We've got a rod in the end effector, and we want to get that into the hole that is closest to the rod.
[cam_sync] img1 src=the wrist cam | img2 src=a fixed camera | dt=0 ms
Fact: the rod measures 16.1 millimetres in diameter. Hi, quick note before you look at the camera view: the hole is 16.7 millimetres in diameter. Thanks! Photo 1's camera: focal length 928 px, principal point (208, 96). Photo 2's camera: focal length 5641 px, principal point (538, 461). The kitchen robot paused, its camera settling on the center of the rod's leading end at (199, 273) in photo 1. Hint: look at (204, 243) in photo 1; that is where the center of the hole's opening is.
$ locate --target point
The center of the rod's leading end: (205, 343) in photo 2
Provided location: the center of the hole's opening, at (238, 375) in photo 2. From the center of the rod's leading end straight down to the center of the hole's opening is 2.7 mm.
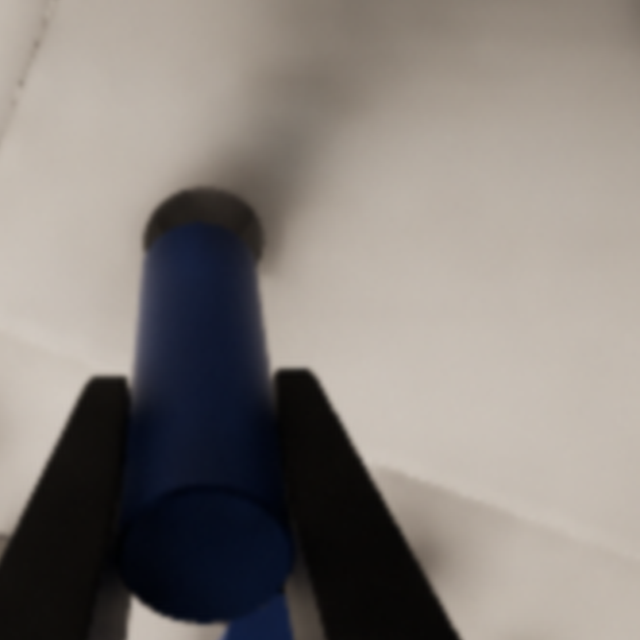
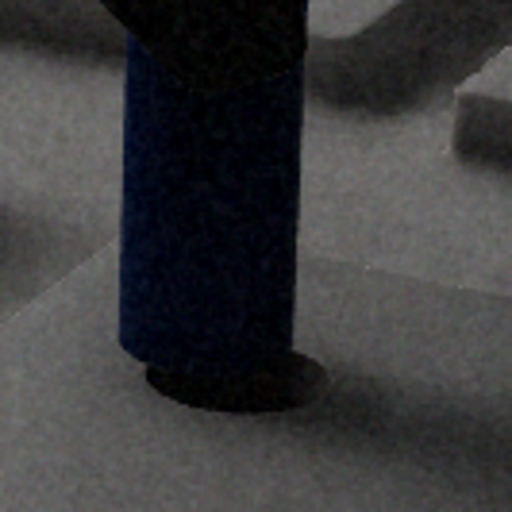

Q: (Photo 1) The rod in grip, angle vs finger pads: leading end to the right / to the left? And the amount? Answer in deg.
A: 0°
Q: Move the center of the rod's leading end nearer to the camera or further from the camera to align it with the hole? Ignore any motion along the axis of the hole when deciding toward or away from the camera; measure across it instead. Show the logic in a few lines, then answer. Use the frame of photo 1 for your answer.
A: Photo 1: leading end at (199, 273), hole at (204, 243)
Photo 2: leading end at (205, 343), hole at (238, 375)
Let g be the gap along the axis, d the offset away from photo 1's camera, and s the offset to the right in photo 1
s ≈ -0.7 mm
In photo 1 it looks 4.1 mm out along the axis: 0.47 g + 0.88 d + 0.01 s = 4.1
In photo 2 it looks 2.8 mm out along the axis: 0.92 g - 0.01 d - 0.39 s = 2.8
Solving: g = 2.8 mm, d = 3.2 mm
=> Nearer
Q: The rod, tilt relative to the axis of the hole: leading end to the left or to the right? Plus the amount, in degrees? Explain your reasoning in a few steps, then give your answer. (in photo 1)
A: Leading end at (199, 273)
30 mm back along its center line: (202, 417)
If it were straight, that would be at (199, 414)
The difference has a component of 2.8 px to the right
At about 9.24 px/mm, that's 2.8 / 9.24 = 0.3 mm
Its tail end leans asin(0.3 / 30) = 1° that way, so its leading end points to the left
=> Left, 1°
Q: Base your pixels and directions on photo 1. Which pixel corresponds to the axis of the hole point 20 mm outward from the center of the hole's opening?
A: (205, 323)
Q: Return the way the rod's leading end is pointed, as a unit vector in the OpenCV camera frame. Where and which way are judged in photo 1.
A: [-0.02, -0.34, 0.94]
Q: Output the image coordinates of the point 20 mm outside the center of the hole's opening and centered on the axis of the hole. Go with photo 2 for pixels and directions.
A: (249, 171)
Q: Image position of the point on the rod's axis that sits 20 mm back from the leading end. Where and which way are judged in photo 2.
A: (212, 139)
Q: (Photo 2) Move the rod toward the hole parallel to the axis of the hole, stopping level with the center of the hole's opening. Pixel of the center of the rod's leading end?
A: (204, 371)
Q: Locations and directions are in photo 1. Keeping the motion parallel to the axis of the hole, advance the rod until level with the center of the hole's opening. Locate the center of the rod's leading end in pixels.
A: (199, 263)
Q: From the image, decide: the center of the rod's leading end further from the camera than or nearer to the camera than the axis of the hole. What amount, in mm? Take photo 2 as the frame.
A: Further, 0.7 mm
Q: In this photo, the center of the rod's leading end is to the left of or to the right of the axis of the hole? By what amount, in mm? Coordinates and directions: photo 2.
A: Left, 3.2 mm
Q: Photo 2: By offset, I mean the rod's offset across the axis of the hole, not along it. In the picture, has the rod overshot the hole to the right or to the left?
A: It has overshot to the left.
